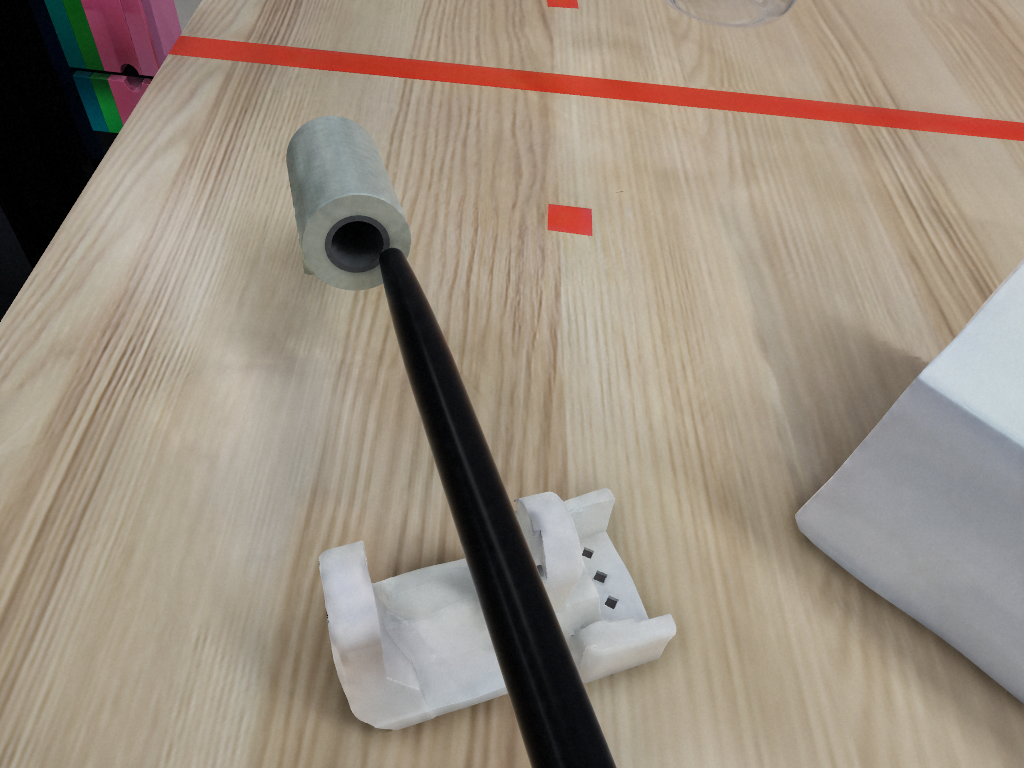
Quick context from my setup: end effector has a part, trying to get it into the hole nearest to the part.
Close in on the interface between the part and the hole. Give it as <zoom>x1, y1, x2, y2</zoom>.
<zoom>300, 180, 470, 350</zoom>
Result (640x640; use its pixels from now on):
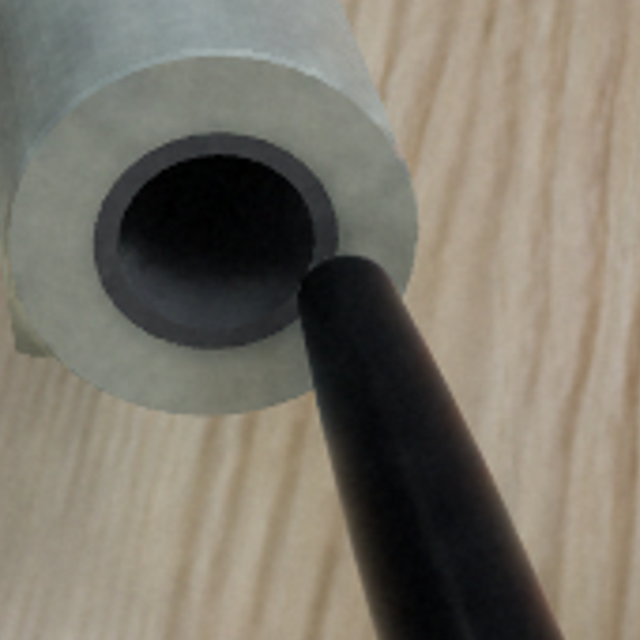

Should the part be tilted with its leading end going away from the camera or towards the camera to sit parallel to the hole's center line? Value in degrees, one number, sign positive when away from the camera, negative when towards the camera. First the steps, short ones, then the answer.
If it were straight, the part would be seen about 31° from end-on
It's seen about 32° from end-on
Its back end leans 32 - 31 = 1° away from the camera, so its leading end points towards the camera
So: 1

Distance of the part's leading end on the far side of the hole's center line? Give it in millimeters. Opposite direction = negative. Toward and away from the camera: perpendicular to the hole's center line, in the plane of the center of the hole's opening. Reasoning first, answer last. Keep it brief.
Leading end at [340, 282], hole at [217, 243]
Gap along the axis ≈ 7.5 mm
Pushed straight in, it lands at [324, 234]
Its miss has a component of 21.0 px away from the camera
Scale that way ≈ 11.56 px/mm
Offset = 21.0 / 11.56 = 1.8 mm
So: 1.8

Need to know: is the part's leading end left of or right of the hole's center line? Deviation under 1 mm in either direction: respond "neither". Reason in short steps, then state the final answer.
Leading end at [340, 282], hole at [217, 243]
Gap along the axis ≈ 7.5 mm
Pushed straight in, it lands at [324, 234]
Its miss has a component of 104.5 px right
Scale that way ≈ 13.06 px/mm
Offset = 104.5 / 13.06 = 8.0 mm
So: Right
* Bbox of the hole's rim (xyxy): [117, 154, 315, 329]
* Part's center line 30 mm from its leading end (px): [420, 508]
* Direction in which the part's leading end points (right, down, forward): [-0.30, -0.64, 0.71]
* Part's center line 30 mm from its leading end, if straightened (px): [417, 501]
